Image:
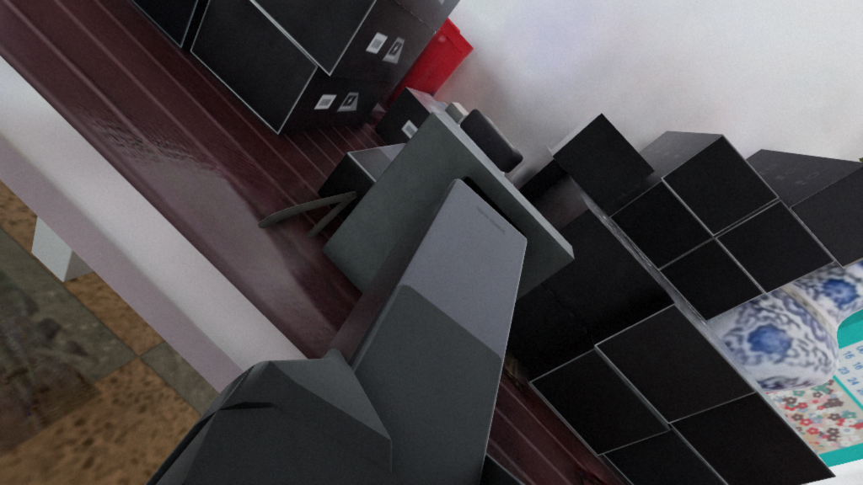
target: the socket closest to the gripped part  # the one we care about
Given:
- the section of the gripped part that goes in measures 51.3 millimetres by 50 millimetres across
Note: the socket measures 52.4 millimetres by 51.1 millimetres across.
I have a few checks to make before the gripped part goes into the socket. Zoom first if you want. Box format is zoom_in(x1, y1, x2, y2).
zoom_in(250, 60, 670, 480)
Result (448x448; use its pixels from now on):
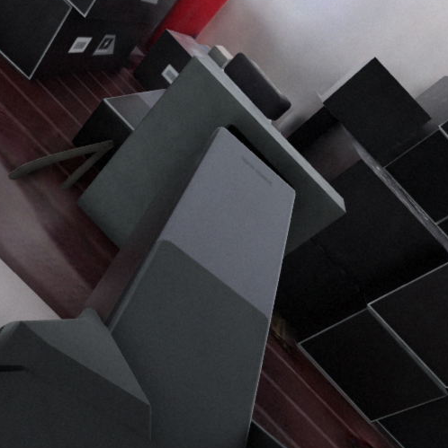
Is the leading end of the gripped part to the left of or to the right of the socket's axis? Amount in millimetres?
1.9 mm right
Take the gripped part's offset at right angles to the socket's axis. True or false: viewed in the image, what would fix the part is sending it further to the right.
False
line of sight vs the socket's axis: 21°
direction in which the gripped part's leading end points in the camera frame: [0.33, -0.63, 0.70]
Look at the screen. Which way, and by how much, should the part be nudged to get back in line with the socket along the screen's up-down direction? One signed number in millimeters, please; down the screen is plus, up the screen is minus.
+6.2 mm
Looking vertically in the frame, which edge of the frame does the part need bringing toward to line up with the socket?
The bottom edge
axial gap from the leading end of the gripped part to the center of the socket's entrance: 14.8 mm
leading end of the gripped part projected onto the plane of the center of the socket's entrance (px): [234, 175]
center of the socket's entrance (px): [231, 185]
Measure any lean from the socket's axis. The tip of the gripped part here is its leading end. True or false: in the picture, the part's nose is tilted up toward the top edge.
True
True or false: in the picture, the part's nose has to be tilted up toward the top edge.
False
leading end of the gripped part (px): [228, 182]
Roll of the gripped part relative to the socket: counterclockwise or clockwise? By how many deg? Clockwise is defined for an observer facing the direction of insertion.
1° clockwise
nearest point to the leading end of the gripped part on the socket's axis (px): [225, 193]
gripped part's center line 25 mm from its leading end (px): [215, 214]
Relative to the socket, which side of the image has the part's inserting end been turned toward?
Right
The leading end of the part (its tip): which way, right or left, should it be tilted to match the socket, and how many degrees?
Left, 2°
